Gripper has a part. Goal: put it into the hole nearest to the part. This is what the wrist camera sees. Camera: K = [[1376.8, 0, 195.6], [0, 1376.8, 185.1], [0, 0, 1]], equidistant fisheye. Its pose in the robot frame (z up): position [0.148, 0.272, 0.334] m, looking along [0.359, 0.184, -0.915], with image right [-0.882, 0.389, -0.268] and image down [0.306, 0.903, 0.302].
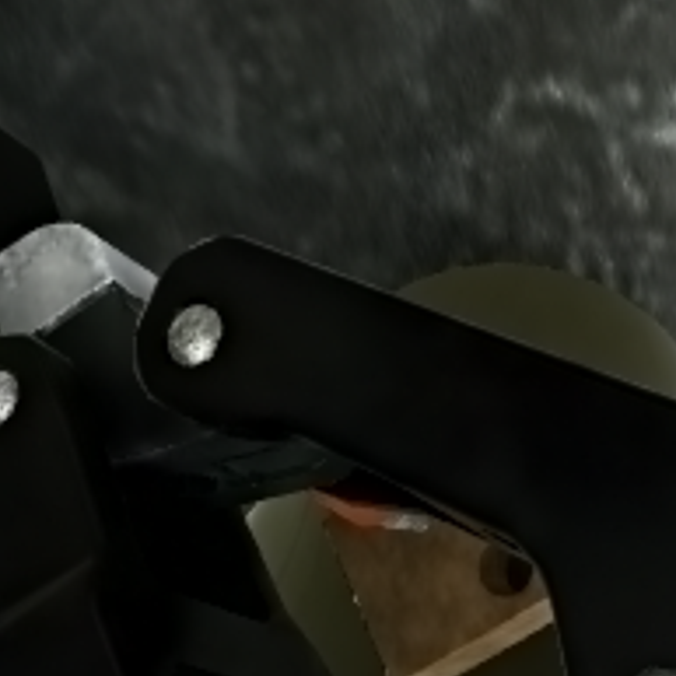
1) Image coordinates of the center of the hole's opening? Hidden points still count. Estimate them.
(505, 567)
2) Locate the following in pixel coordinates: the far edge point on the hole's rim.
(478, 563)
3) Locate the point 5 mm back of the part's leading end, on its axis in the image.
(418, 521)
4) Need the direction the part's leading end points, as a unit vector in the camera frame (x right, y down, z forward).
[0.55, 0.46, 0.69]
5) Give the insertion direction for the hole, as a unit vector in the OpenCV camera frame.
[0.62, 0.28, 0.73]
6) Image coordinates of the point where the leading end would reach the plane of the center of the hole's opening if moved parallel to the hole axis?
(500, 539)
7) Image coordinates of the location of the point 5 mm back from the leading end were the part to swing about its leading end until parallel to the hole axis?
(416, 526)
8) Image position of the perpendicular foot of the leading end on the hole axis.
(435, 559)
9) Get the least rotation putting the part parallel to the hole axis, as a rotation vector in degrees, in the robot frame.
[-10, 3, 5]
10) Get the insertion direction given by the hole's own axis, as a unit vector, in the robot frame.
[-0.20, 0.63, -0.75]
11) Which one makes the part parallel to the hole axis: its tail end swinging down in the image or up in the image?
down
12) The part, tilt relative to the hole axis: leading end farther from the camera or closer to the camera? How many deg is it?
Unclear from this view: somewhere between 4 deg closer and 26 deg farther. I'd look again from closer, or from another side.
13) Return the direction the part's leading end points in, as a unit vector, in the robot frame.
[-0.10, 0.76, -0.64]
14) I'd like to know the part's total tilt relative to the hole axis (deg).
11
